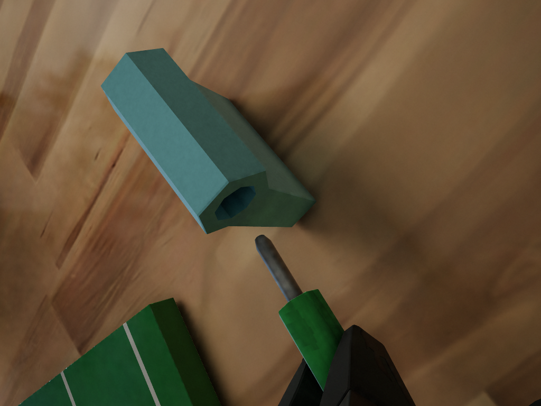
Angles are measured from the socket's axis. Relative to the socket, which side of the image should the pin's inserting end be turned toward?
Left
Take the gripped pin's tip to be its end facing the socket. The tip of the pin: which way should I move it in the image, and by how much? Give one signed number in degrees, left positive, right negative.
7°
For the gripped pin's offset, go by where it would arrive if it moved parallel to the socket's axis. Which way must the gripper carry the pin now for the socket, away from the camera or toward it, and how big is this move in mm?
Toward the camera, 10 mm.
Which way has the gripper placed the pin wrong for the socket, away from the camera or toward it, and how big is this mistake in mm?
Away from the camera, 10 mm.
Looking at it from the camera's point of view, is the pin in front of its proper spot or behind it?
behind
